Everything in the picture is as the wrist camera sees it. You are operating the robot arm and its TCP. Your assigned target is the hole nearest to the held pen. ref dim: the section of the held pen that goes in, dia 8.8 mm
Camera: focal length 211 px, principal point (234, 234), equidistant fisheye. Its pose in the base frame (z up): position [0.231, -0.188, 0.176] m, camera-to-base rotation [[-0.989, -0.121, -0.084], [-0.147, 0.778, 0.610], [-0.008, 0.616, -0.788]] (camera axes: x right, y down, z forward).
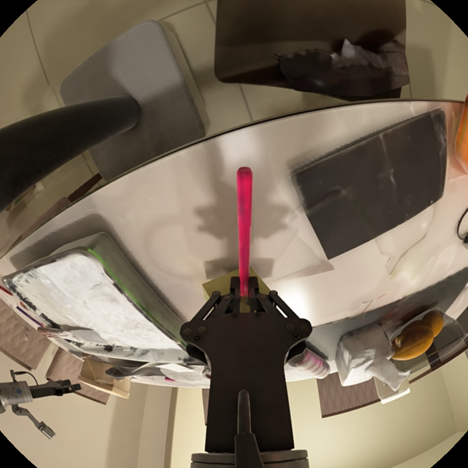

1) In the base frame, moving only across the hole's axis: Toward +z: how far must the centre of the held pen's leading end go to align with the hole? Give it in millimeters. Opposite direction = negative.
+4
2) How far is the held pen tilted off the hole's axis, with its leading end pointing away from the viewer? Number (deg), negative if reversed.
+4
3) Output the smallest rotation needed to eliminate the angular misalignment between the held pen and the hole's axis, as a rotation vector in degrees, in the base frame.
[4, 1, 0]
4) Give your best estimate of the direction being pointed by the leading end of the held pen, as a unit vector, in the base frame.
[-0.18, 0.98, -0.07]
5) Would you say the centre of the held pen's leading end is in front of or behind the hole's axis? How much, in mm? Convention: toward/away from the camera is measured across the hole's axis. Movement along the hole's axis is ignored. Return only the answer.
3 mm behind
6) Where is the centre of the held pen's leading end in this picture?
(243, 294)
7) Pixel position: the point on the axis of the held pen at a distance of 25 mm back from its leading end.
(244, 279)
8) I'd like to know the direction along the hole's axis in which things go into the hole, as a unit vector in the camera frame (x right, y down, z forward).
[0.03, 0.79, 0.62]
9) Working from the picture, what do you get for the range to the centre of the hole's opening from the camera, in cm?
22.1 cm
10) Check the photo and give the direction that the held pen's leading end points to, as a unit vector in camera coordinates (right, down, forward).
[0.03, 0.74, 0.67]
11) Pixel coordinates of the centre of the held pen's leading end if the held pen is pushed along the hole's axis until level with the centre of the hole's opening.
(243, 298)
